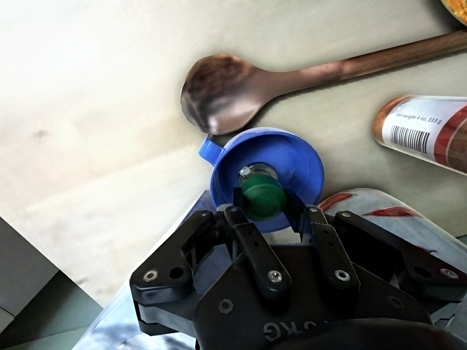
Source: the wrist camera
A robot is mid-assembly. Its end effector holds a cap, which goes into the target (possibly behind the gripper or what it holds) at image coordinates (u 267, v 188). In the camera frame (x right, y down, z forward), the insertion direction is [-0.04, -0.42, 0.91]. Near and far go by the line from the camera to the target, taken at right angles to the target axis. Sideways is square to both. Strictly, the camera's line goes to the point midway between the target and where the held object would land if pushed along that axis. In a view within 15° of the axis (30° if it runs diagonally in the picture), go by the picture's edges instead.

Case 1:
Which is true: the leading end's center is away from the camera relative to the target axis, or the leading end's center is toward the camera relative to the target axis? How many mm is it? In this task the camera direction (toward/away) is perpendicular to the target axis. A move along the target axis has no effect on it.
away, 0.1 mm

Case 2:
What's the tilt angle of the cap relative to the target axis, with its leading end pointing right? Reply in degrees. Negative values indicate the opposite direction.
+2

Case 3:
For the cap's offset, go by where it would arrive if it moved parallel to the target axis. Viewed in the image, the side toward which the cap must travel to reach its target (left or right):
Right

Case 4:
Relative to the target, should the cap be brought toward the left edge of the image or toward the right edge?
It should be brought toward the right edge.

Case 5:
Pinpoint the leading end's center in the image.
(260, 193)

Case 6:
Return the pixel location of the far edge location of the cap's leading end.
(266, 208)

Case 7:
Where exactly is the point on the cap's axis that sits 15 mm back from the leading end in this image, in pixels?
(263, 203)

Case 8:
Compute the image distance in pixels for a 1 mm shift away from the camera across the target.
0.9

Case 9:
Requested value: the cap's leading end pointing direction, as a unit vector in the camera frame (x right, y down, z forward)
[-0.03, -0.49, 0.87]

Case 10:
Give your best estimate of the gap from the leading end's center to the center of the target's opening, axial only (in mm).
2.8 mm

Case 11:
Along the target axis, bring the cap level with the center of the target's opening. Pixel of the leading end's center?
(259, 191)
